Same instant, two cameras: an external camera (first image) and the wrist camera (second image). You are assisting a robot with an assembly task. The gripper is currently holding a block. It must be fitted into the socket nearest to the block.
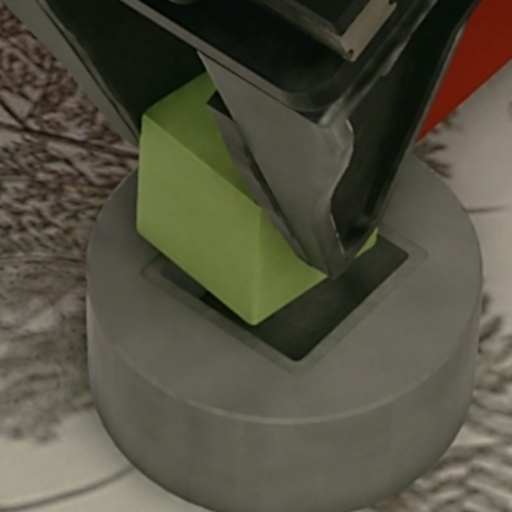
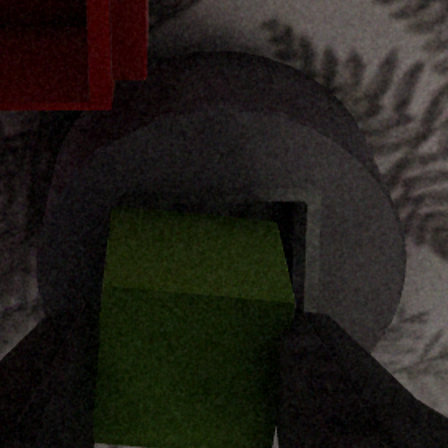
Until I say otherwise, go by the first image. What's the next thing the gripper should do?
Swing the block's tail end 2 degrees left and 3 degrees closer to the camera, pivoting on its leading end. Roll it 7 degrees counterclockwise, as seen from its tail end. Shift the block 0.42 cm right and 0.32 cm closer to the camera. Then slide it straight in.
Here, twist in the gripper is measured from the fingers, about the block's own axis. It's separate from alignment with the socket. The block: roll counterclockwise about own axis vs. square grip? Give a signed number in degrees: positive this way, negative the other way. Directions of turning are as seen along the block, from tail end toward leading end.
-6
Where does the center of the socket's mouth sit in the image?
[284, 263]
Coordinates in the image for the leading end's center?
[255, 238]
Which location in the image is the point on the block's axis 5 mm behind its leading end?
[257, 215]
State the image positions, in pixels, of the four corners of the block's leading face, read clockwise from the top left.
[133, 232], [259, 151], [378, 245], [252, 330]
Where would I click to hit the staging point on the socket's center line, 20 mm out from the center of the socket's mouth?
[286, 172]
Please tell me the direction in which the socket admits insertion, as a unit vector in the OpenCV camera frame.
[0.00, 0.62, 0.78]
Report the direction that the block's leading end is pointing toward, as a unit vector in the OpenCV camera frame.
[-0.04, 0.66, 0.75]
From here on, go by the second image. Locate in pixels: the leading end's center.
[186, 284]
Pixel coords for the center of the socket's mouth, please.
[220, 277]
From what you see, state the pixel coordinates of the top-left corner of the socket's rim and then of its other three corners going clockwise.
[132, 205], [307, 200], [302, 345], [139, 348]
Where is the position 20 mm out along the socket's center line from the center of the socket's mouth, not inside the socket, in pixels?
[227, 355]
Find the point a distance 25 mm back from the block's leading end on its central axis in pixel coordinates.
[189, 376]
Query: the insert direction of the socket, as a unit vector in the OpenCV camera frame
[0.02, -0.42, 0.91]
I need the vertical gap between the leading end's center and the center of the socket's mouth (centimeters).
0.16 cm
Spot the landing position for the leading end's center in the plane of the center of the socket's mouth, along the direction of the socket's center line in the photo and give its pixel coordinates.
[186, 278]
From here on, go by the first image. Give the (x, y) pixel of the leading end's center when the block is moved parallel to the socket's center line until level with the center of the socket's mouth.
[255, 245]
